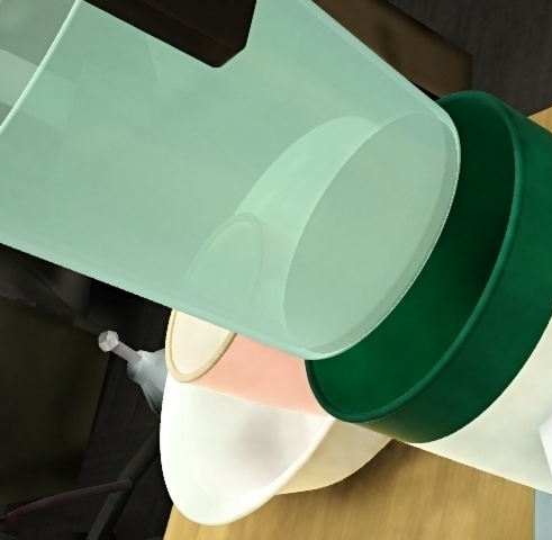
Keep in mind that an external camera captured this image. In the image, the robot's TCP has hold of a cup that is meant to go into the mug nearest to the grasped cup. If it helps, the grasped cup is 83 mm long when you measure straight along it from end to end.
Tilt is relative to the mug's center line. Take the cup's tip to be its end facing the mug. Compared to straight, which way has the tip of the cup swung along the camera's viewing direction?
Toward the camera

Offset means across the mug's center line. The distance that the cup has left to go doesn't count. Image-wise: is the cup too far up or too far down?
Too far up

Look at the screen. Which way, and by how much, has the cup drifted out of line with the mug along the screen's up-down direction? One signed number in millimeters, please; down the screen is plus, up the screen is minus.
-0.7 mm

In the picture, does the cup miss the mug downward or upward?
It misses upward in the picture.

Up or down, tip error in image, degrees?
Down 4°

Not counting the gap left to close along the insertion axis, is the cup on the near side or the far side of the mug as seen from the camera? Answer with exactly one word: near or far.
far

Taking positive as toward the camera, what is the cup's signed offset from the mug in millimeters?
-0.8 mm

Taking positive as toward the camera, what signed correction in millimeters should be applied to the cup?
+0.8 mm
